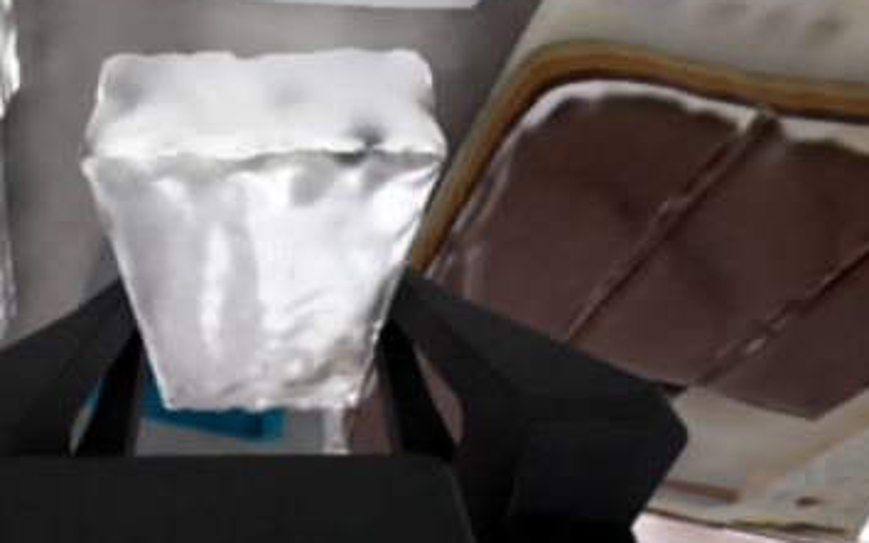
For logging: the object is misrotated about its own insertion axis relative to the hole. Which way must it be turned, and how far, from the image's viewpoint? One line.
clockwise 7 degrees

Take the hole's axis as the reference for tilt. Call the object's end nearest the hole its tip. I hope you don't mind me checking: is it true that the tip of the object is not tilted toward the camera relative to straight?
Yes

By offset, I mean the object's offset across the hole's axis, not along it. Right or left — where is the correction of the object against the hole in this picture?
Left

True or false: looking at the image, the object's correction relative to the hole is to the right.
False

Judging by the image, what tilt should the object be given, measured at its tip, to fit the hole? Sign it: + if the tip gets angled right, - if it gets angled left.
-9°

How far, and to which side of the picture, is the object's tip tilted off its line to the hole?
9° to the right

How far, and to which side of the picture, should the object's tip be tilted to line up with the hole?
9° to the left

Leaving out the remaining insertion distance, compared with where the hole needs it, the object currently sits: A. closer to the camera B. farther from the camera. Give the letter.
A

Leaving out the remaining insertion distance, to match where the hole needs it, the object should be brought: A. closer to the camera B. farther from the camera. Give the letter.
B

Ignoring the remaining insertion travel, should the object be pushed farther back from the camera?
Yes.
